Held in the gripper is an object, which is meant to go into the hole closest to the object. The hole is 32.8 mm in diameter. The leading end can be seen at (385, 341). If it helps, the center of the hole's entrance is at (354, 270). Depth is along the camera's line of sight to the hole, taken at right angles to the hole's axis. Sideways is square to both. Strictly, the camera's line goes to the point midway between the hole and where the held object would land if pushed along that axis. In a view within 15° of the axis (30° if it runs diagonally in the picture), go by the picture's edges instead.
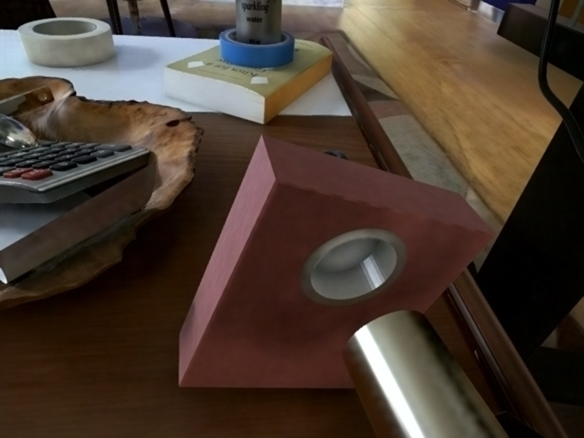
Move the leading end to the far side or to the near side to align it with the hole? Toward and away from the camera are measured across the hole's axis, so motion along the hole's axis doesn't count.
near side
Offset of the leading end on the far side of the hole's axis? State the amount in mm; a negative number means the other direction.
10.1
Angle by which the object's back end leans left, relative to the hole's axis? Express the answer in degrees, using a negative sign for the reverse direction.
-5.2
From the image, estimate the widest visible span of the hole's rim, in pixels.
90 px
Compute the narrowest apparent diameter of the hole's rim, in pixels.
56 px
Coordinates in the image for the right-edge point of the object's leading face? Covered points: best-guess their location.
(427, 320)
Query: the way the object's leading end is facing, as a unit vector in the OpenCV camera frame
[-0.29, -0.60, 0.74]
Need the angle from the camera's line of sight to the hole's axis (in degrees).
52.3°
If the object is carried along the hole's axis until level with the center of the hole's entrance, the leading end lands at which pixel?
(360, 285)
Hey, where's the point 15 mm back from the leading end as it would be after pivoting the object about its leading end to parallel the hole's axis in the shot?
(404, 383)
